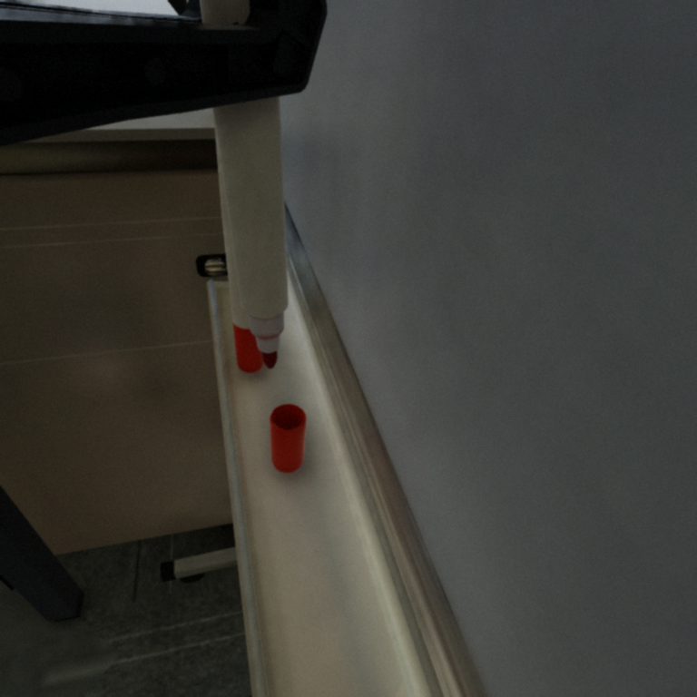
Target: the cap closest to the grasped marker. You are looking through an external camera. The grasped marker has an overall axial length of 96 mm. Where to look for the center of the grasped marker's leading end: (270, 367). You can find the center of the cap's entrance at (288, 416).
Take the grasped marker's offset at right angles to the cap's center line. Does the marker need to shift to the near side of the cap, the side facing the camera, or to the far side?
far
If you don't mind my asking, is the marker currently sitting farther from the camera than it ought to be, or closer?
closer
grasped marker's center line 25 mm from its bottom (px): (263, 287)
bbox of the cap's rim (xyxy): [272, 405, 303, 428]
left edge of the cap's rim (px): (272, 418)
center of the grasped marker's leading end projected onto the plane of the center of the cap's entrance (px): (274, 422)
